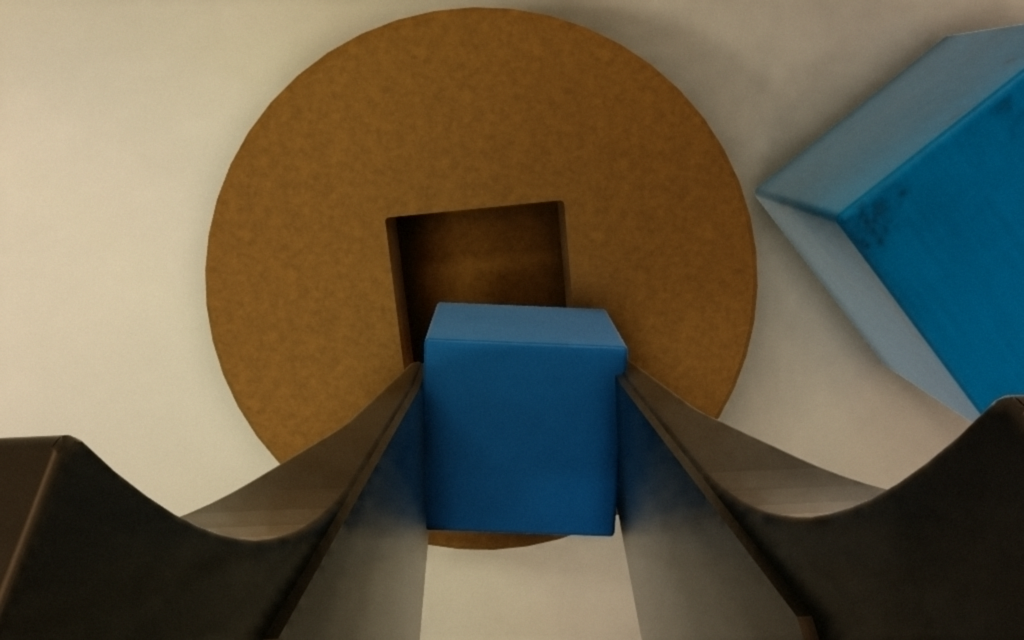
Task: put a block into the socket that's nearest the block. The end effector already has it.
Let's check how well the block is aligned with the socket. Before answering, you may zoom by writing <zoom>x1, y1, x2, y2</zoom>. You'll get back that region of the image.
<zoom>150, 0, 780, 630</zoom>
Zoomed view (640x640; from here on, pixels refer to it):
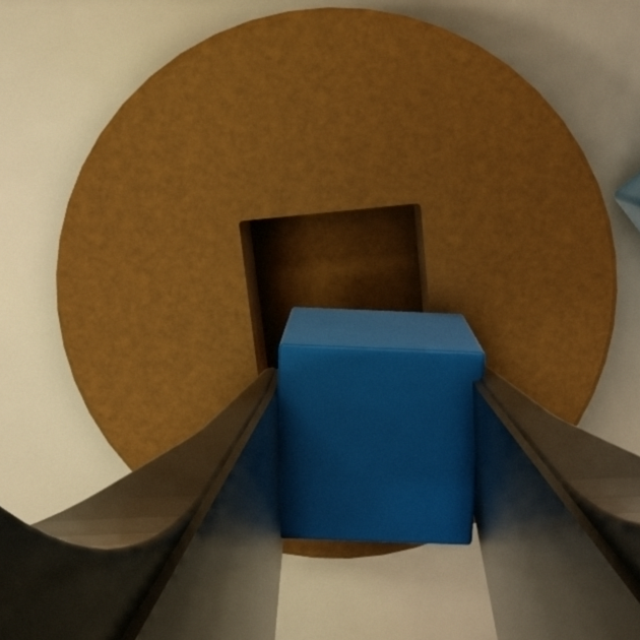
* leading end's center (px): (373, 393)
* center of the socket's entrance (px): (338, 301)
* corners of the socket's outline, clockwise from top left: (238, 221), (420, 203), (435, 378), (260, 396)
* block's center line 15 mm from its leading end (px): (375, 419)
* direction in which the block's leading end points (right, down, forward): [-0.01, -0.21, 0.98]
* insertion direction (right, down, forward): [-0.03, -0.22, 0.97]

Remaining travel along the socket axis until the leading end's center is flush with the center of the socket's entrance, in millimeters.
Hard to tell from nearly end-on: roughly 0 to 12 mm. A side view would settle it.
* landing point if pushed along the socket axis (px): (373, 392)

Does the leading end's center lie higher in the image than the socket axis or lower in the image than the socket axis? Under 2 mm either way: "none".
lower

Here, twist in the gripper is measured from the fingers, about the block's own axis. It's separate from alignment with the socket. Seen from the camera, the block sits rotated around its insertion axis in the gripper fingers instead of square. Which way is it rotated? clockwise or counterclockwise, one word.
clockwise

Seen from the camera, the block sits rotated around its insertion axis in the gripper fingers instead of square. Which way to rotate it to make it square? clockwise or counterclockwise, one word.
counterclockwise

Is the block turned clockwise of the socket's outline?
Yes.

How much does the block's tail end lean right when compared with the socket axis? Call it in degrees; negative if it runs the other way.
-1

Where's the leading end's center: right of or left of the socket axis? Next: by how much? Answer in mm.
6 mm right

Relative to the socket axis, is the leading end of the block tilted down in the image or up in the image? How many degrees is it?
1 deg down
